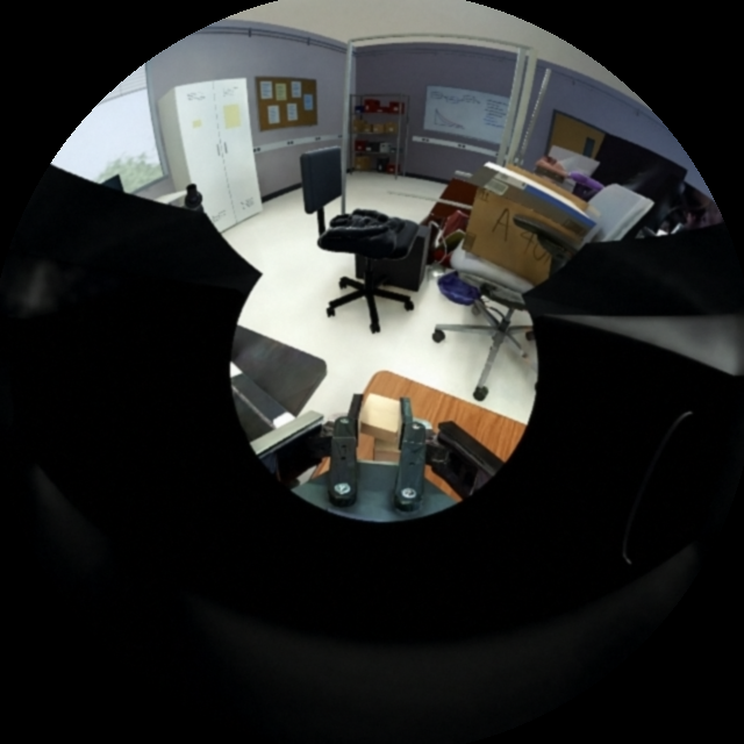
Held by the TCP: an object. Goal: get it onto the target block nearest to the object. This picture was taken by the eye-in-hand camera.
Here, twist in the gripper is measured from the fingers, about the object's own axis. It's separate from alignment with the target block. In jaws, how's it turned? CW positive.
+15°
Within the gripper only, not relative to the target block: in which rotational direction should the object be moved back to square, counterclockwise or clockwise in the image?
Counterclockwise
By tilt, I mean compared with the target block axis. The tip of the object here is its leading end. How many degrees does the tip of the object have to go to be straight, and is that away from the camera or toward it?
10°, away from the camera
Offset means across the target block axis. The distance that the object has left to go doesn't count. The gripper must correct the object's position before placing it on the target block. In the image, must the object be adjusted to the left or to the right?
To the right
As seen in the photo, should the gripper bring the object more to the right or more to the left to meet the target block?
It should bring it more to the right.
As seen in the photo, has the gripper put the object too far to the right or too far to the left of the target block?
It has put it too far to the left.
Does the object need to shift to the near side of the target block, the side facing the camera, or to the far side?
near
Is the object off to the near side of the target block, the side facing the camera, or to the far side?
far
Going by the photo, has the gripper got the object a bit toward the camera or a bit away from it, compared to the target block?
A bit away from the camera, 2.8 mm.
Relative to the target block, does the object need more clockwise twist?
No.
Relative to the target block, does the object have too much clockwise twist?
Yes.
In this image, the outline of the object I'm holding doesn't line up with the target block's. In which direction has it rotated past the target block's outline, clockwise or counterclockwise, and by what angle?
Clockwise, 14°.
